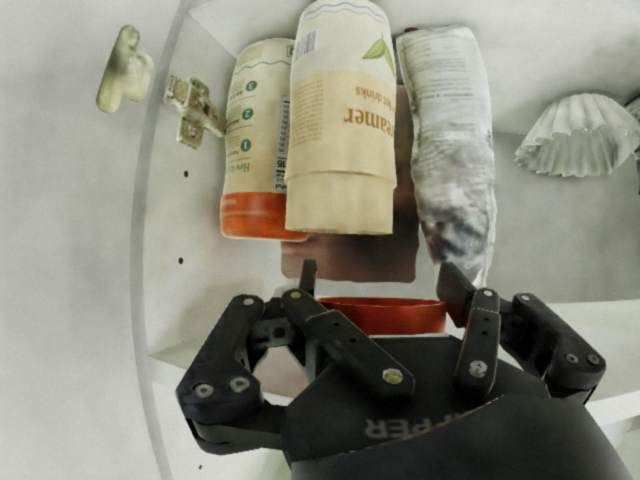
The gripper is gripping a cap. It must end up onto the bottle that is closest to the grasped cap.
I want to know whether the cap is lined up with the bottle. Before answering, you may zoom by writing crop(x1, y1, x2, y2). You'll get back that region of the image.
crop(240, 110, 590, 460)
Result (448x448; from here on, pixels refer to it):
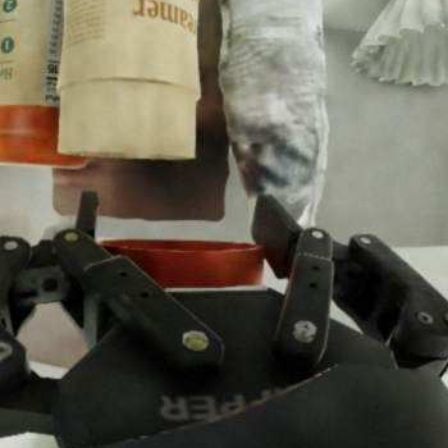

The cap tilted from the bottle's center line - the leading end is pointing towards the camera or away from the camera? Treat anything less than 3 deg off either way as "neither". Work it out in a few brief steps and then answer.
If it were straight, the cap would be seen about 101° from end-on
It's seen about 94° from end-on
Its rear end leans 101 - 94 = 7° towards the camera, so its leading end points away from the camera
Answer: Away

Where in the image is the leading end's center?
x=180, y=244

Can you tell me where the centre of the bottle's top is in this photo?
x=127, y=155

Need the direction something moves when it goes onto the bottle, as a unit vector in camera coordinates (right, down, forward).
[0.04, -1.00, 0.01]

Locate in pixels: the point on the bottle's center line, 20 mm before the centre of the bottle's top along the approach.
x=125, y=195

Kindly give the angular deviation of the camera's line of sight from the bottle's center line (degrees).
88 deg

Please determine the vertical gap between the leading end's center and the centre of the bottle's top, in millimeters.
38.6 mm

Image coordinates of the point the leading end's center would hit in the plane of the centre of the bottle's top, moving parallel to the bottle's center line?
x=184, y=155

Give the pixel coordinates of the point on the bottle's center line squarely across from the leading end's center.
x=123, y=232

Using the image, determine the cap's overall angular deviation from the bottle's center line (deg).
7 deg
